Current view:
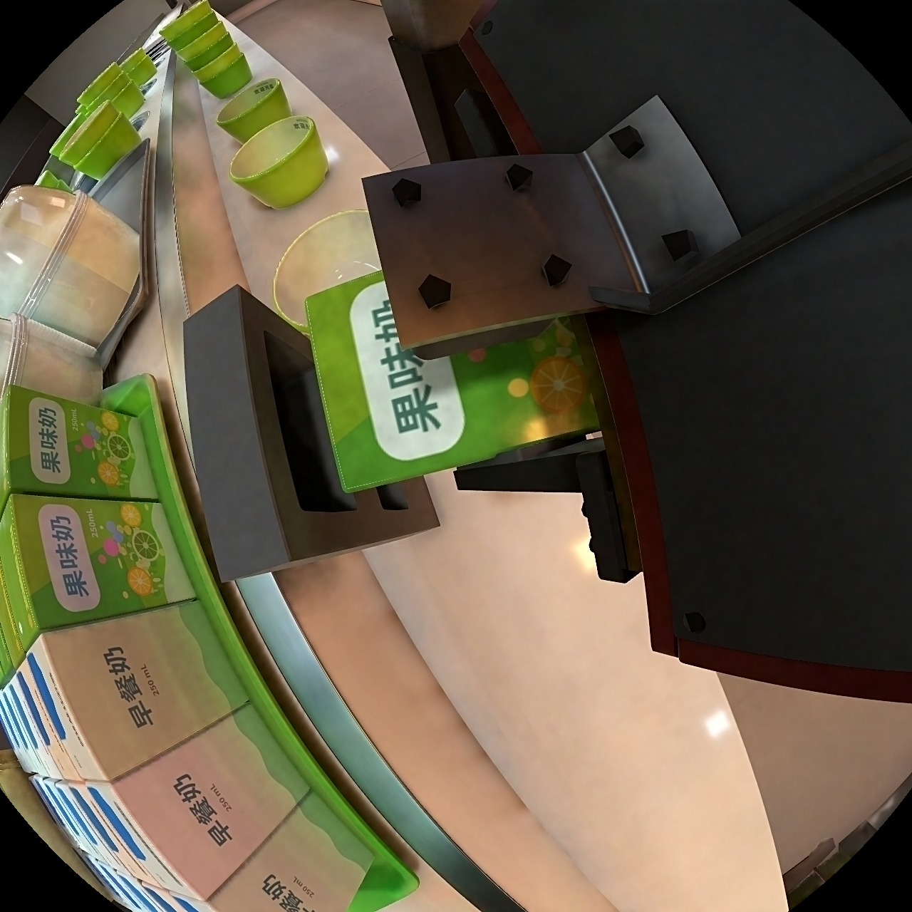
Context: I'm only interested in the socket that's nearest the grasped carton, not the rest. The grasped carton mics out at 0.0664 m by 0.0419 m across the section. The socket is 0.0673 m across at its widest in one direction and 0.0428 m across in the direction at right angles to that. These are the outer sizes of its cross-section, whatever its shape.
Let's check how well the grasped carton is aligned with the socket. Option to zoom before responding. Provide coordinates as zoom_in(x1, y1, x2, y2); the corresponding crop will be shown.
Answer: zoom_in(80, 130, 600, 650)
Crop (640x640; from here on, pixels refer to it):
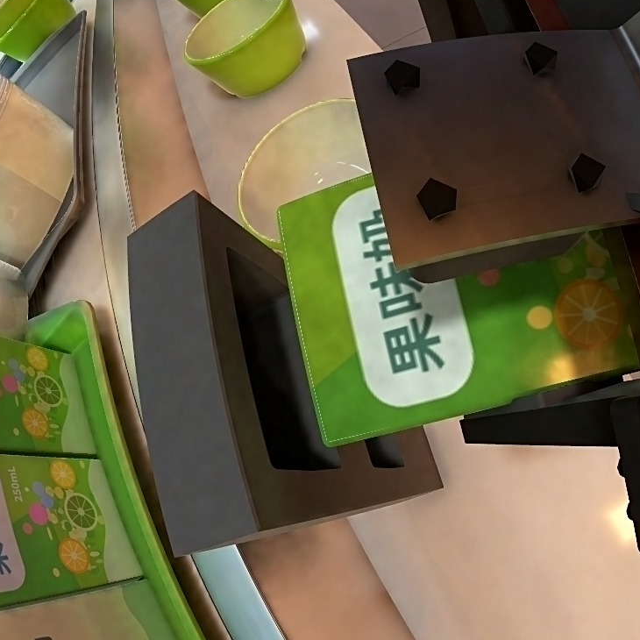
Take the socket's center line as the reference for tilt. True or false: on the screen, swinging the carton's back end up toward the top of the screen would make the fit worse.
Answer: False
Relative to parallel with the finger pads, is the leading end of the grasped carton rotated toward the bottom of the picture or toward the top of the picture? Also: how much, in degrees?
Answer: Up, 1°
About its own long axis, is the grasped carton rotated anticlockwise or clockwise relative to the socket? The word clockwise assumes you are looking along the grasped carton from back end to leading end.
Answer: Anticlockwise
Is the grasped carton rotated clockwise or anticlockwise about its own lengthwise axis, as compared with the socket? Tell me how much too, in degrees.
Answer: Anticlockwise, 10°
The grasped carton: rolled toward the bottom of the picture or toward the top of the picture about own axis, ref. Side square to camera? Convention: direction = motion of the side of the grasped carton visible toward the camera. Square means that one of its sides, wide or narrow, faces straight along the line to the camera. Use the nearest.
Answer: Up
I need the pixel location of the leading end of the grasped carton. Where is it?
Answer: (323, 330)
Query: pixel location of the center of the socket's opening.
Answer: (283, 362)
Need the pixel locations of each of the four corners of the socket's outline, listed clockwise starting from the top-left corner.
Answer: (224, 243), (293, 290), (343, 469), (272, 471)
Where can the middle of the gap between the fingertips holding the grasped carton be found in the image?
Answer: (472, 293)
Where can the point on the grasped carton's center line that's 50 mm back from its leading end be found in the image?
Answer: (492, 281)
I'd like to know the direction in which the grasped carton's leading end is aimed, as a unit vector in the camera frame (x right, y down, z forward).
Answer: [-0.96, 0.24, 0.11]
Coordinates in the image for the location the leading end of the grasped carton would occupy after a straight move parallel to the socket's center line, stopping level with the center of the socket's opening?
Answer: (278, 351)
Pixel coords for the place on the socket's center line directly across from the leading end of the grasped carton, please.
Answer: (328, 341)
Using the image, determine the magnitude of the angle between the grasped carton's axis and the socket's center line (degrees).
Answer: 7°
